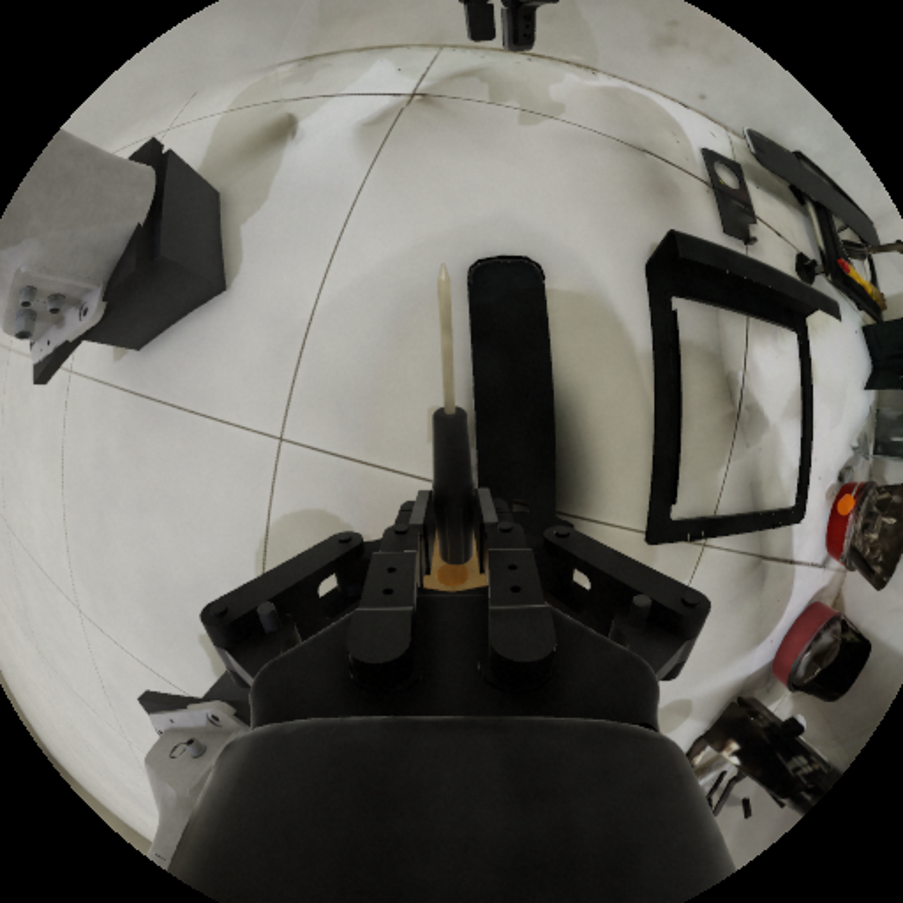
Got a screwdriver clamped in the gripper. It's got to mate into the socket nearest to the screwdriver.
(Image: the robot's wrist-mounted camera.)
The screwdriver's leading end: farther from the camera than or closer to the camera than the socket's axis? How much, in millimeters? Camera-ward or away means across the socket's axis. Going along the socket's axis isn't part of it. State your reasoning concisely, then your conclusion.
Leading end at x=456, y=555, socket at x=452, y=574
Gap along the axis ≈ 20.9 mm
Pushed straight in, it lands at x=457, y=582
Its miss has a component of 8.0 px closer to the camera
Scale that way ≈ 1.27 px/mm
Offset = 8.0 / 1.27 = 6.3 mm
=> Closer, 6.3 mm
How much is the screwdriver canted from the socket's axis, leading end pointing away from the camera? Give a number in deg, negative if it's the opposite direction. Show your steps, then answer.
If it were straight, the screwdriver would be seen about 47° from end-on
It's seen about 39° from end-on
Its back end leans 47 - 39 = 8° closer to the camera, so its leading end points farther from the camera
=> 8
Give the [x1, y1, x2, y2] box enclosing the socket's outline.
[436, 562, 469, 586]
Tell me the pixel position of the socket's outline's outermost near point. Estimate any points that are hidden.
x=453, y=586
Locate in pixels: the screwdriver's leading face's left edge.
x=440, y=555
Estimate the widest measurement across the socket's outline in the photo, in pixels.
33 px
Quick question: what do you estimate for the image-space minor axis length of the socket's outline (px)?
24 px
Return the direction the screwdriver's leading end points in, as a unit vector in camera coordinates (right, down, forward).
[0.04, 0.83, 0.55]
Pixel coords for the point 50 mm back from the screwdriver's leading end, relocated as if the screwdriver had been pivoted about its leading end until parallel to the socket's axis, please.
x=452, y=470
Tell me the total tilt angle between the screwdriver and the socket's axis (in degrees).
8°
